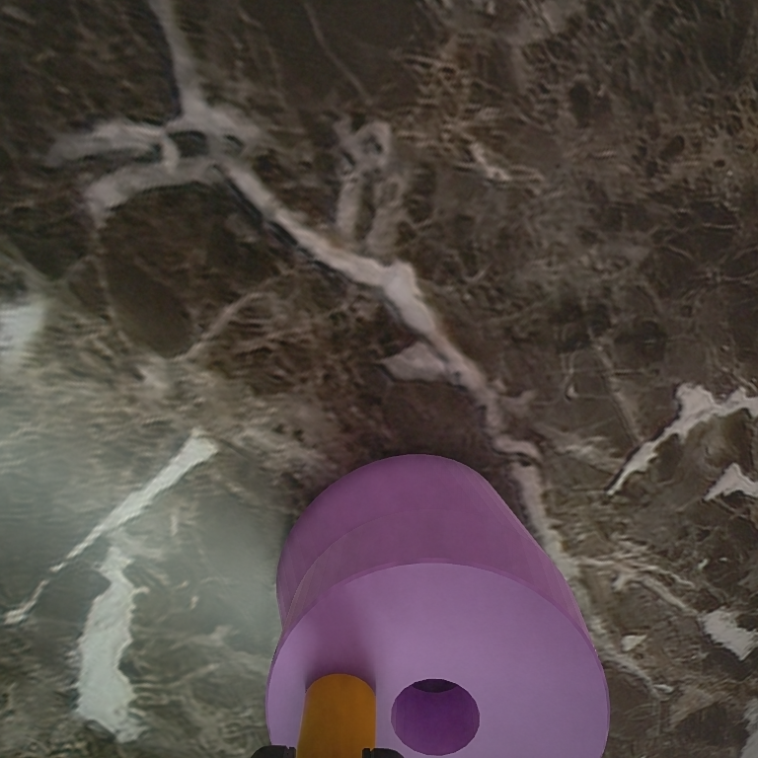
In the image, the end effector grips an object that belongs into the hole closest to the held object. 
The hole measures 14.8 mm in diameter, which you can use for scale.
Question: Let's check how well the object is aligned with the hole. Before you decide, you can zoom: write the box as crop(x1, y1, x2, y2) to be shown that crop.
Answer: crop(70, 288, 540, 758)
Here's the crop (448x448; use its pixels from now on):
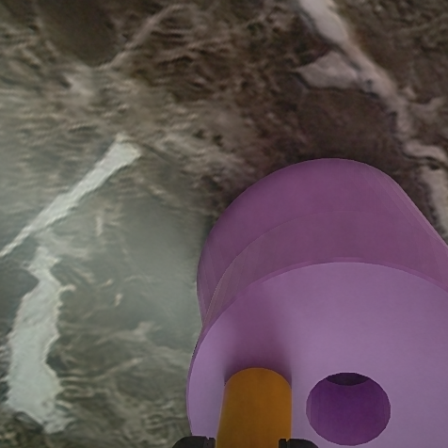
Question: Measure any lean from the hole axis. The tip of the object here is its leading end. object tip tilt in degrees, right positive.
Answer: -3
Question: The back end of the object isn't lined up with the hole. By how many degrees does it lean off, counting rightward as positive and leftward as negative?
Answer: +3°
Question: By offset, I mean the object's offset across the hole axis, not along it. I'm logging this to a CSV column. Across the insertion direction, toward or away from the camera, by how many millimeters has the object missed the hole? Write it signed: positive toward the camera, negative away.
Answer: 2.7
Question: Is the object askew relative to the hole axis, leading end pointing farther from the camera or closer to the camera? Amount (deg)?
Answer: 5° closer
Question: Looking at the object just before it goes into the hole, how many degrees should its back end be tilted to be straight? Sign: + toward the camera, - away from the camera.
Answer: +5°
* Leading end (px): [258, 390]
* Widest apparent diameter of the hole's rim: 85 px
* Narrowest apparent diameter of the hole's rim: 73 px
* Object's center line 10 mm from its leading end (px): [254, 437]
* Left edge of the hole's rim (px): [305, 405]
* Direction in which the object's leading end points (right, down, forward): [0.01, -0.32, 0.95]
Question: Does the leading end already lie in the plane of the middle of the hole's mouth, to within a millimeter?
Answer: Yes
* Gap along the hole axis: 0.7 mm
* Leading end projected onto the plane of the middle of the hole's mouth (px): [258, 388]
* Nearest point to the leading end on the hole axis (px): [348, 412]
